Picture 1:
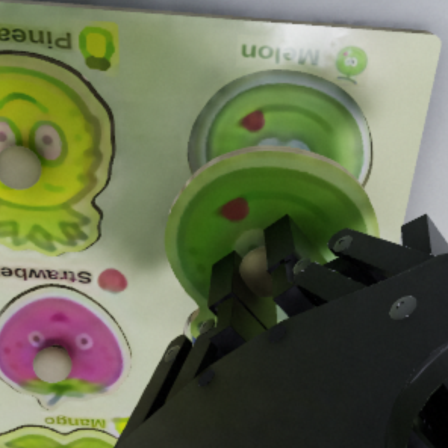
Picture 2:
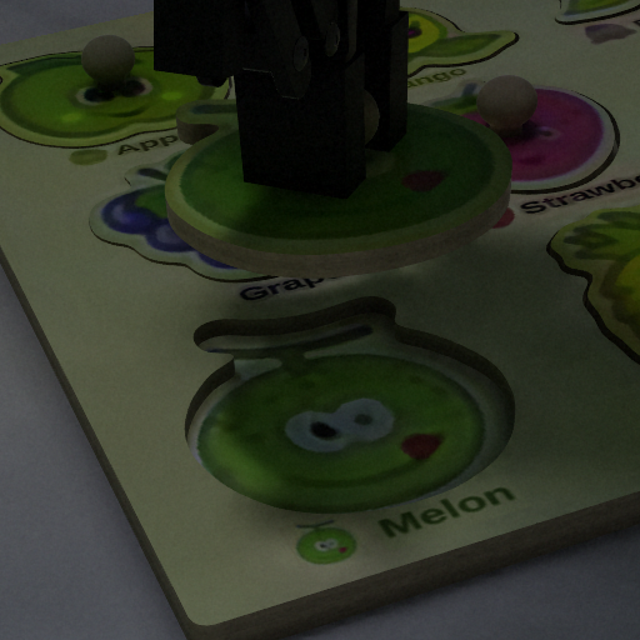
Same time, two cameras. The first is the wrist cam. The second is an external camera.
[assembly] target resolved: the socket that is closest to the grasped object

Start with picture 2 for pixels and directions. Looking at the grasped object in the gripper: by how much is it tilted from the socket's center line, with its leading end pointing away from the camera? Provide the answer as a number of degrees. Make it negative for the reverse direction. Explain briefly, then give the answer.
If it were straight, the grasped object would be seen about 62° from end-on
It's seen about 63° from end-on
Its tail end leans 63 - 62 = 1° away from the camera, so its leading end points towards the camera
Answer: -1
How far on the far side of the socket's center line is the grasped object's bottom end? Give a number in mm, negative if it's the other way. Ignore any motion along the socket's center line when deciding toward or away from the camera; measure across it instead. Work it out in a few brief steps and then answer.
Picture 2: leading end at [319, 177], socket at [332, 391]
Picture 1: leading end at [272, 261], socket at [279, 177]
Let g be the gap along the axis, d the offset away from picture 2's camera, and s the offset to the right in picture 2
s ≈ -0.9 mm
In picture 2 it looks 34.5 mm out along the axis: 0.81 g + 0.59 d = 34.5
In picture 1 it looks -5.3 mm across the axis (right is positive): -0.58 d - 0.81 s = -5.3
Solving: g = 35.0 mm, d = 10.4 mm
Answer: 10.4
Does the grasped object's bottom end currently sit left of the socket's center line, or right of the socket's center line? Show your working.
Leading end at [319, 177], socket at [332, 391]
Gap along the axis ≈ 35.1 mm
Pushed straight in, it lands at [326, 357]
Its miss has a component of 5.0 px left
Scale that way ≈ 5.76 px/mm
Offset = 5.0 / 5.76 = 0.9 mm
Answer: Left
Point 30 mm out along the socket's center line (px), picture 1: [286, 219]
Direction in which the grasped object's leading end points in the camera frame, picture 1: [0.00, -0.48, 0.87]
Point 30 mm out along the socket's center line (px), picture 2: [326, 237]
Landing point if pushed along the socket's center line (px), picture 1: [266, 206]
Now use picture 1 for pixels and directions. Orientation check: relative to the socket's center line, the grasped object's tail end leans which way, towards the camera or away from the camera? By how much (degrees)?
1 deg away
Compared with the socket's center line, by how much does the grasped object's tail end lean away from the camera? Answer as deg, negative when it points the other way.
1
